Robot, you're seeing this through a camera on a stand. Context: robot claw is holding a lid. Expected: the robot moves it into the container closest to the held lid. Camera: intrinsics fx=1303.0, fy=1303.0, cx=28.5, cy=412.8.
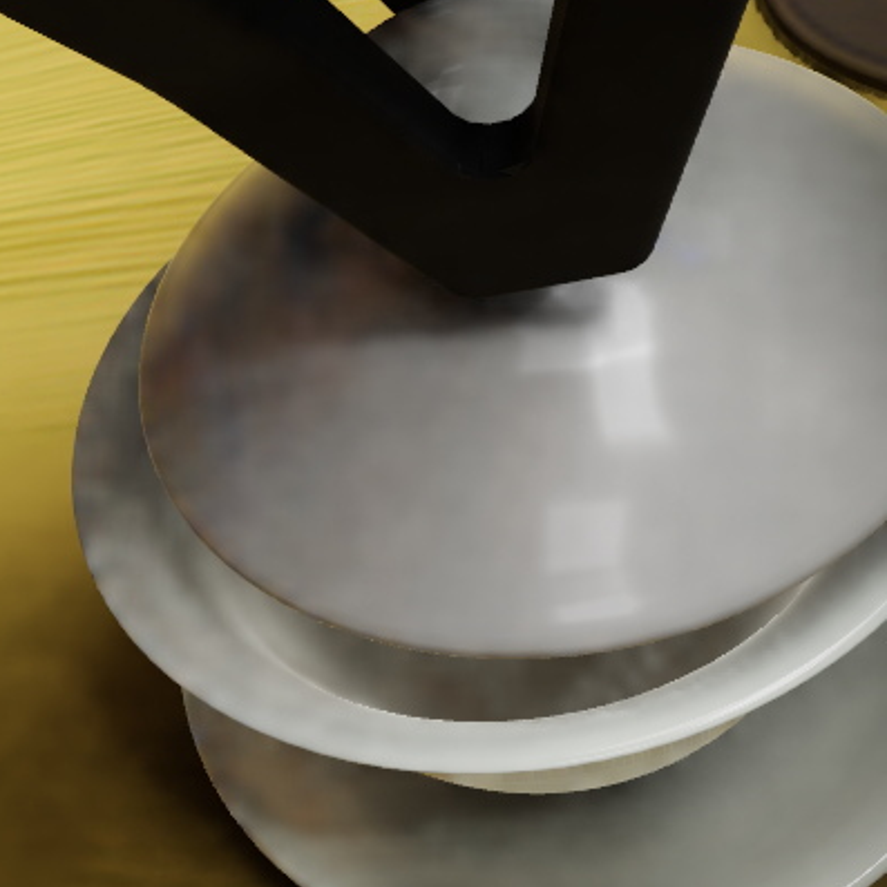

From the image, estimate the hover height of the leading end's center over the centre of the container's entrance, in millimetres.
8 mm

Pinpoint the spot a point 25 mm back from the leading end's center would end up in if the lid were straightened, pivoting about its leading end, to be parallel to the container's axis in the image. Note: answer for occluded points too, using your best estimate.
(459, 109)

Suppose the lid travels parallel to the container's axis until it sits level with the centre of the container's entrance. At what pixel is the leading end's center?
(522, 362)

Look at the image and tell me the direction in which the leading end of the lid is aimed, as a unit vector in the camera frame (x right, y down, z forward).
[0.40, 0.58, 0.71]

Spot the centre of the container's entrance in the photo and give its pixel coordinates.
(466, 368)

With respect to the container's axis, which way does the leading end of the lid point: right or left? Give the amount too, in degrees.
Left, 1 degree

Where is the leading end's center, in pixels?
(509, 311)

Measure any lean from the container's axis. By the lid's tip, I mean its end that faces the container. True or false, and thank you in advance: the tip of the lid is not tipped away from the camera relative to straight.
False

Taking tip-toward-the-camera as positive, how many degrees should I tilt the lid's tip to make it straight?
3 degrees

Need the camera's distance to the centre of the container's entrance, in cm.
14.0 cm

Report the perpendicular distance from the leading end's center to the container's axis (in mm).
5 mm
